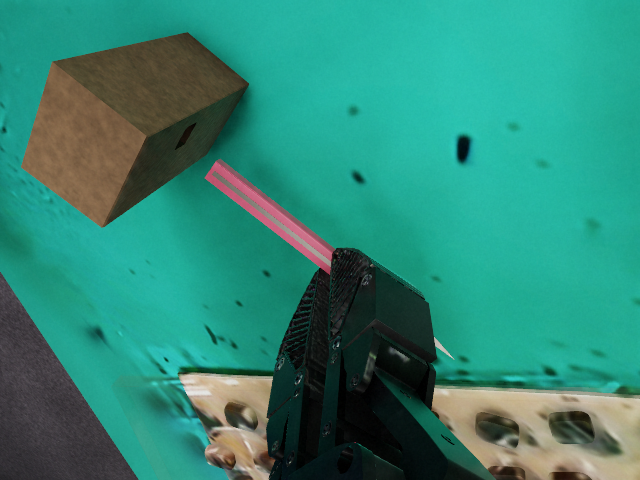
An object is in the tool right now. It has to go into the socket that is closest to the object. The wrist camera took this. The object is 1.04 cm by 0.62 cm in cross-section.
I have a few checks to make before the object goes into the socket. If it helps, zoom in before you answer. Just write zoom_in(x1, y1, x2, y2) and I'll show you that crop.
zoom_in(150, 100, 280, 230)
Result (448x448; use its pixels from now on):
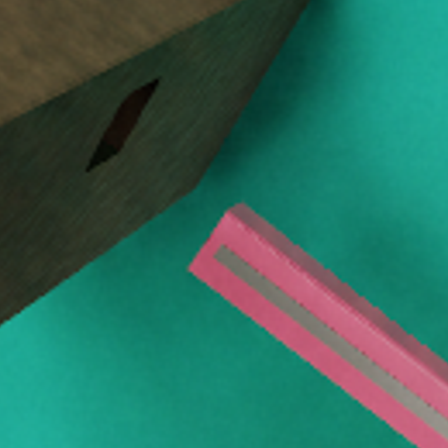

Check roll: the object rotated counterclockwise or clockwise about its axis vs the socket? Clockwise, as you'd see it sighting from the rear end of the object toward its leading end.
Clockwise

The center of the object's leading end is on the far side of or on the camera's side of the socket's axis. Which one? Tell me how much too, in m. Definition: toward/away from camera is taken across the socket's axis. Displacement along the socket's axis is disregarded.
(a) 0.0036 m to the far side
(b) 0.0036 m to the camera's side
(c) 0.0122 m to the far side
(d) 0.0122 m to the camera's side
b

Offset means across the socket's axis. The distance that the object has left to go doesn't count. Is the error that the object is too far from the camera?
No

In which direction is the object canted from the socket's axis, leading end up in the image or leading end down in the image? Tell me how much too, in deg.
Down, 1°

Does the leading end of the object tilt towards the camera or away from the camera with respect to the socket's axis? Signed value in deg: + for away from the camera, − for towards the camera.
0

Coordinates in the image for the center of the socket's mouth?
(122, 125)

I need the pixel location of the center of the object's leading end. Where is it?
(213, 235)

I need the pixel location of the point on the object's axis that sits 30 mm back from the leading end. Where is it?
(391, 374)

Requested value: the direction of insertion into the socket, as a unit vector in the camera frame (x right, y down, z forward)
[-0.78, -0.62, -0.12]

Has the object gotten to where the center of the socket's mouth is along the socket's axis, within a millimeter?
No

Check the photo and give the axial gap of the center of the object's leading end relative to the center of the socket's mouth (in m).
0.0191 m

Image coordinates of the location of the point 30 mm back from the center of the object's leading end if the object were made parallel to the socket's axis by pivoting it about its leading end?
(389, 375)

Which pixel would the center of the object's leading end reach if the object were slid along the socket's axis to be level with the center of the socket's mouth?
(98, 144)
